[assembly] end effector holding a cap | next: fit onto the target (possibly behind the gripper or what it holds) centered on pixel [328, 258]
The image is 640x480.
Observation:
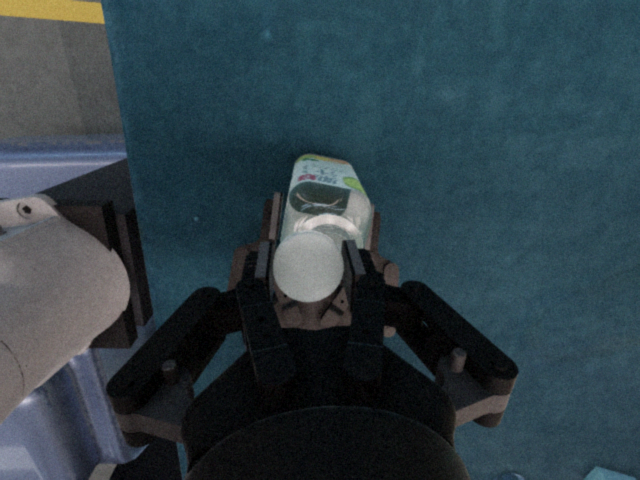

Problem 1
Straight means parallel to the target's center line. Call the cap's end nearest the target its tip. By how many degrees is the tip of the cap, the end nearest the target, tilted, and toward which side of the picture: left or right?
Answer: 3° to the left

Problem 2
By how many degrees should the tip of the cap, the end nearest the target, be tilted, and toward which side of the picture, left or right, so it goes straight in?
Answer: 3° to the right

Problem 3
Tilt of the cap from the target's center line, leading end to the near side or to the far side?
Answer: Far side

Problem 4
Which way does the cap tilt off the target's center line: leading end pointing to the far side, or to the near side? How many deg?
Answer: 15 degrees to the far side
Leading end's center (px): (307, 264)
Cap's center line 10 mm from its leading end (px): (308, 267)
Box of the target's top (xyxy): [300, 232, 356, 282]
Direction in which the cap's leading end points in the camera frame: [-0.07, -0.12, 0.99]
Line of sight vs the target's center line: 25 degrees
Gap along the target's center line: 6 mm
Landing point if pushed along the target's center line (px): (307, 259)
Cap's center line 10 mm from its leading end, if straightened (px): (307, 272)
